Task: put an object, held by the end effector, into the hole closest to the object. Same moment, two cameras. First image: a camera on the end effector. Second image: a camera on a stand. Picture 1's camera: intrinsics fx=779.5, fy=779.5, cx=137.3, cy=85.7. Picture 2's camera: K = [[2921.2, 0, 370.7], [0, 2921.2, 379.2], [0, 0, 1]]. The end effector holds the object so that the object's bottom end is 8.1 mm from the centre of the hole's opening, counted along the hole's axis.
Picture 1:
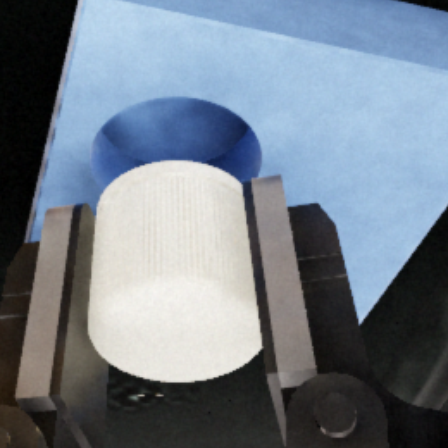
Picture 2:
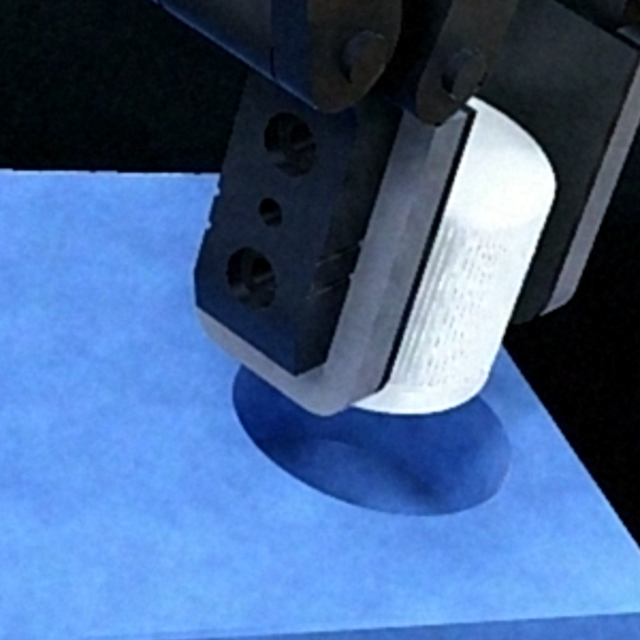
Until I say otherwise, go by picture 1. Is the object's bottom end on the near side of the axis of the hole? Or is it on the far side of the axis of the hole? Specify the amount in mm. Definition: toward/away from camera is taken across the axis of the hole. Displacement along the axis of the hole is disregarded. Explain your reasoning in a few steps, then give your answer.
Picture 1: leading end at (175, 216), hole at (175, 162)
Picture 2: leading end at (363, 333), hole at (373, 422)
Let g be the gap along the axis, d the offset away from picture 1's camera, and s the offset to the right in picture 1
s ≈ -0.2 mm
In picture 1 it looks 9.9 mm out along the axis: 0.71 g + 0.71 d = 9.9
In picture 2 it looks -4.3 mm across the axis (right is positive): -0.77 d - 0.64 s = -4.3
Solving: g = 8.2 mm, d = 5.8 mm
Answer: Far side, 5.8 mm
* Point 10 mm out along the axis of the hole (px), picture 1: (176, 202)
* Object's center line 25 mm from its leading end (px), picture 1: (177, 335)
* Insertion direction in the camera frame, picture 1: [0.02, -0.64, 0.77]
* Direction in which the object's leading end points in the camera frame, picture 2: [-0.27, 0.79, 0.55]
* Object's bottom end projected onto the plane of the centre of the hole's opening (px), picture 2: (343, 391)
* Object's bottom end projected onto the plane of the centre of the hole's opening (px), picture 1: (174, 183)

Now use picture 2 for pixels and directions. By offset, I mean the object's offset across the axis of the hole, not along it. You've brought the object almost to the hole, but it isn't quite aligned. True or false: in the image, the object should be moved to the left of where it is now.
False

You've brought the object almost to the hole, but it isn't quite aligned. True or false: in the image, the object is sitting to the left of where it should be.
True
